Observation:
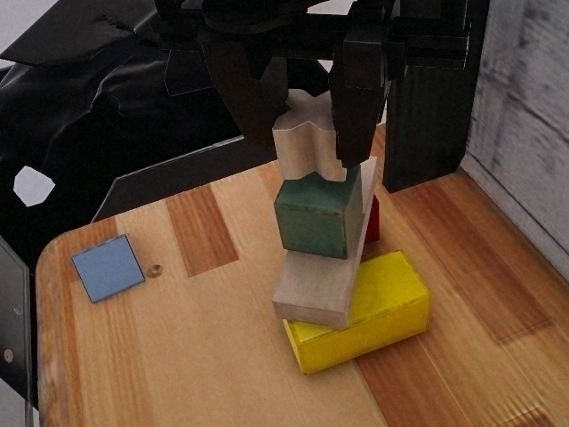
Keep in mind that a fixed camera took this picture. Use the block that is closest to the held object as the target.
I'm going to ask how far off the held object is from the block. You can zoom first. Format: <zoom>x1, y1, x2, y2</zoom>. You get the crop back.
<zoom>250, 70, 440, 260</zoom>
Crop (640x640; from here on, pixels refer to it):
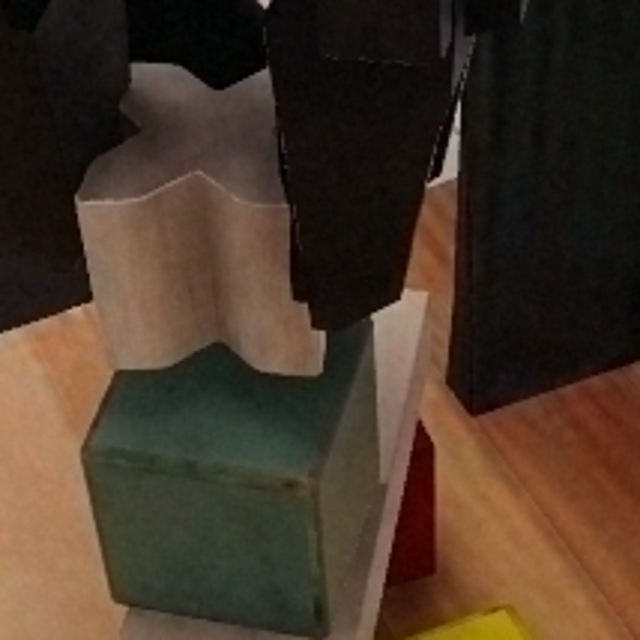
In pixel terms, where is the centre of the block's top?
(228, 378)
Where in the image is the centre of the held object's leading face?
(229, 300)
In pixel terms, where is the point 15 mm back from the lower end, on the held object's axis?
(217, 198)
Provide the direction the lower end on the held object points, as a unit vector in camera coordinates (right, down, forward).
[0.13, 0.67, 0.73]
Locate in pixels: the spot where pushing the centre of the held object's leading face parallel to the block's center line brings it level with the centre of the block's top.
(236, 361)
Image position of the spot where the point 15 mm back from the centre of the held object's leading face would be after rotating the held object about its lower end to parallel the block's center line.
(218, 199)
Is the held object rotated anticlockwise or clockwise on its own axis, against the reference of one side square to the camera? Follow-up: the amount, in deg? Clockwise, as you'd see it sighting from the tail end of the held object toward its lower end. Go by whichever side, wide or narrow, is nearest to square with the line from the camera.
14 degrees clockwise
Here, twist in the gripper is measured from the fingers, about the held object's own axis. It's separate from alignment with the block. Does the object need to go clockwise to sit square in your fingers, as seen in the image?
Yes
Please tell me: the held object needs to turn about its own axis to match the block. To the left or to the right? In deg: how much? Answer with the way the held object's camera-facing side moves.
7 degrees left
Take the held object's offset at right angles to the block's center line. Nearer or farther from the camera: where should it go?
nearer
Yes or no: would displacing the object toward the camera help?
Yes
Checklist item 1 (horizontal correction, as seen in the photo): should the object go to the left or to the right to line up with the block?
Left
